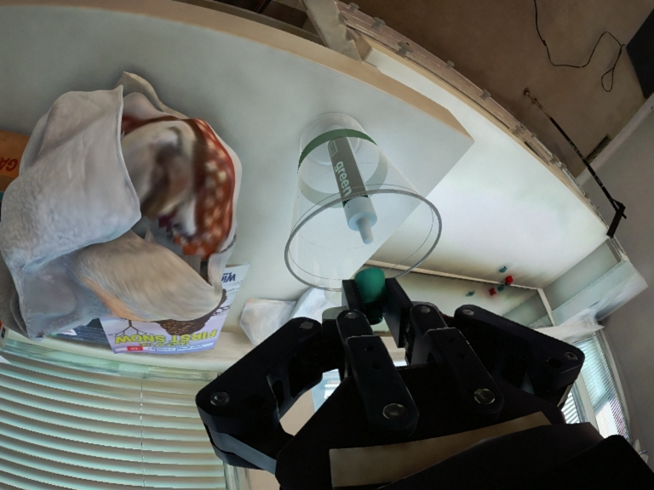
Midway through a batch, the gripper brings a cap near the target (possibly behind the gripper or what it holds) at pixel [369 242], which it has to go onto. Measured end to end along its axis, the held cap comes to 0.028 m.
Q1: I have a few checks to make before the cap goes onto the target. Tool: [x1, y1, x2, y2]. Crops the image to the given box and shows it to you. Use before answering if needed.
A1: [320, 220, 430, 330]
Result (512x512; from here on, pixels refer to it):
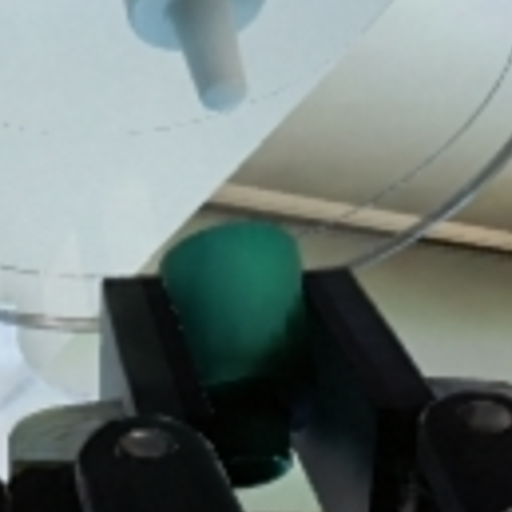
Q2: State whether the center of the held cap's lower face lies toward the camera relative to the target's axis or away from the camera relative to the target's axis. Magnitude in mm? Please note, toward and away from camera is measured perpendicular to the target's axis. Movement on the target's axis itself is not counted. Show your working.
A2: Leading end at (227, 258), target at (227, 105)
Gap along the axis ≈ 14.7 mm
Pushed straight on, it lands at (199, 158)
Its miss has a component of 43.0 px away from the camera
Scale that way ≈ 4.61 px/mm
Offset = 43.0 / 4.61 = 9.3 mm
Final answer: Away, 9.3 mm
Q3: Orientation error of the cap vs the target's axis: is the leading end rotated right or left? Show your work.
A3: Leading end at (227, 258)
20 mm back along its center line: (241, 411)
If it were straight, that would be at (268, 408)
The difference has a component of 26.2 px left
At about 8.95 px/mm, that's 26.2 / 8.95 = 2.9 mm
Its tail end leans asin(2.9 / 20) = 8° that way, so its leading end points right
Final answer: Right
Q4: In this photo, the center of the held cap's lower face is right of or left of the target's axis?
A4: Left
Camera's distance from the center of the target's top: 17.4 cm
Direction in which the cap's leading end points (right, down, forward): [-0.01, -0.80, 0.60]
